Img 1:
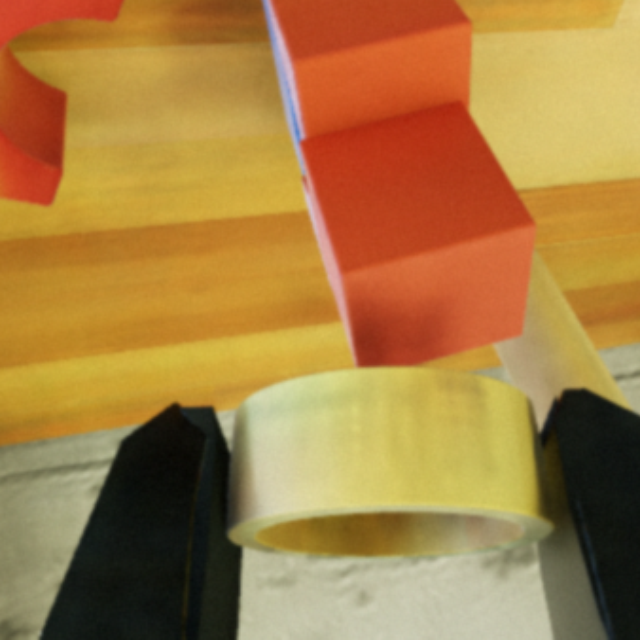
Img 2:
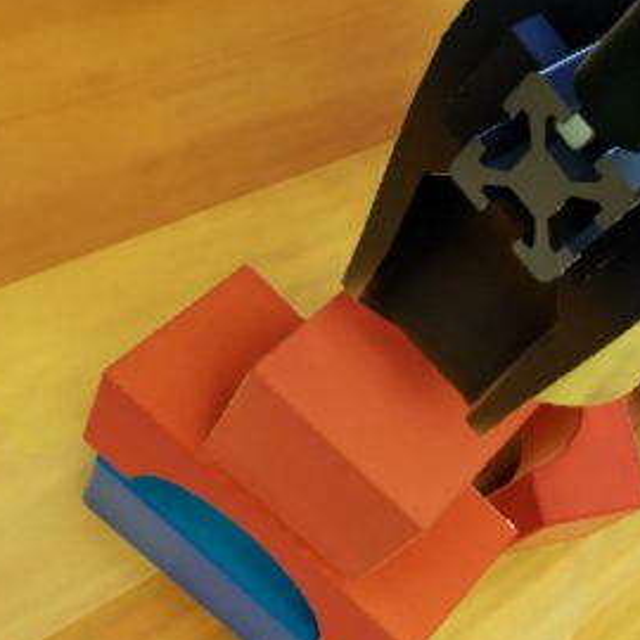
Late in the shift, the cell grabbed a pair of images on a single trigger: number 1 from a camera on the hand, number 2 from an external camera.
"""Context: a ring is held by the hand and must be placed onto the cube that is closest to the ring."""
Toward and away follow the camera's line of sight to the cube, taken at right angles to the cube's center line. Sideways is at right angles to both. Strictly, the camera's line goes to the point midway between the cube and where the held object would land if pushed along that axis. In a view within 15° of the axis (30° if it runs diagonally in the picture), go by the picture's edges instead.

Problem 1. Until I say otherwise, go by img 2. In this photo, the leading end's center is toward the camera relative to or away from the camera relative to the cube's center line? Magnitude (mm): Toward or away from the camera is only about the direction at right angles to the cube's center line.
Away, 14.0 mm

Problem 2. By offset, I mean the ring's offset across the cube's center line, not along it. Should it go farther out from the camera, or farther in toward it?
Farther in toward the camera, 14.0 mm.

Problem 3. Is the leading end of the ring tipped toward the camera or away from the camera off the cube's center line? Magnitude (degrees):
Toward, 14°

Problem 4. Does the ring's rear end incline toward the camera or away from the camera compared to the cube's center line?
Away
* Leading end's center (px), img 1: (382, 419)
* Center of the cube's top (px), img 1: (442, 311)
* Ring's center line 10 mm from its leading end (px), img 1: (386, 496)
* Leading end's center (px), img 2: (519, 279)
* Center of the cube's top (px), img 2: (410, 383)
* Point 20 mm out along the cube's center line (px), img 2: (472, 321)
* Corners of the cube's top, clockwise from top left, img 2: (247, 367), (396, 239), (548, 397), (425, 534)
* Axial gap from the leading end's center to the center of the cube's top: 14.4 mm
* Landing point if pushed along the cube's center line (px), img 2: (473, 325)
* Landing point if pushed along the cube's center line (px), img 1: (355, 334)

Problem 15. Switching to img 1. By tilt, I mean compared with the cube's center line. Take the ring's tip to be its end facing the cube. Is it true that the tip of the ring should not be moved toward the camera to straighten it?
Yes
